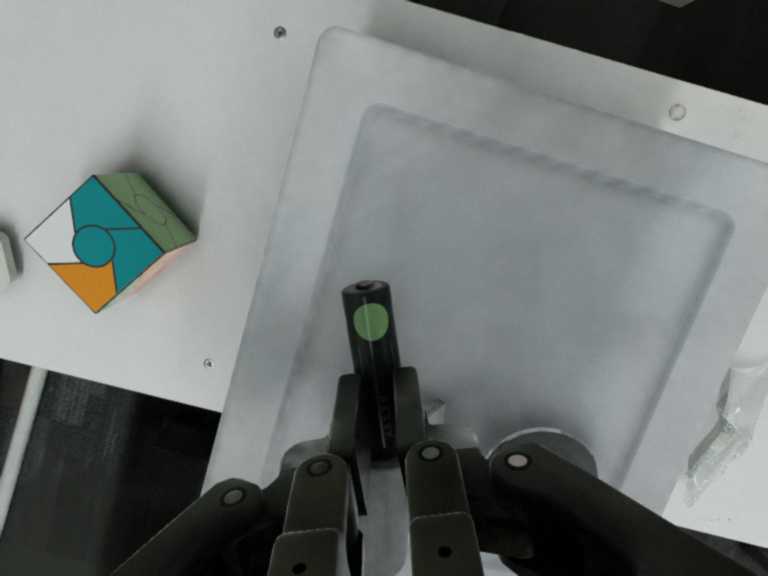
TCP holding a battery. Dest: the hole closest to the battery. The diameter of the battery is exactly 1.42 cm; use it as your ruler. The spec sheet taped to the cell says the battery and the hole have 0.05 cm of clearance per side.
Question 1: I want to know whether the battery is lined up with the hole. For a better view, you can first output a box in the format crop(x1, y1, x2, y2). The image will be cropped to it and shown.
crop(270, 270, 520, 520)
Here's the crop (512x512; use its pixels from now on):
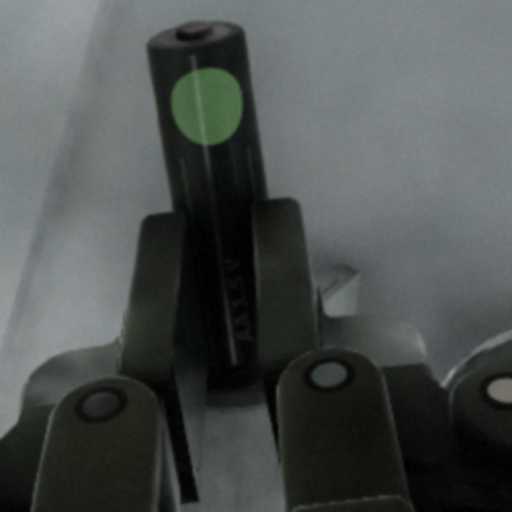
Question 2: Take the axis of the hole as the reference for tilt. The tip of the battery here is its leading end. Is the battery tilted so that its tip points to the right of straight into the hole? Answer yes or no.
yes
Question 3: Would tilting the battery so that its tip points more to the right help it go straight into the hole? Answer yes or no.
no
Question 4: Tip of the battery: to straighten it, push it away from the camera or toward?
Toward
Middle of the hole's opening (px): [217, 363]
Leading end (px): [242, 344]
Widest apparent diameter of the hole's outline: 100 px
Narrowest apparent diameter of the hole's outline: 49 px
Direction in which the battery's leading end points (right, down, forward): [0.14, 0.95, 0.27]
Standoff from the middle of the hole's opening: 3 mm
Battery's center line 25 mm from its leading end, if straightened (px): [257, 189]
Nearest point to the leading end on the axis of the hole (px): [218, 343]
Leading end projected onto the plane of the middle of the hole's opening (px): [240, 364]
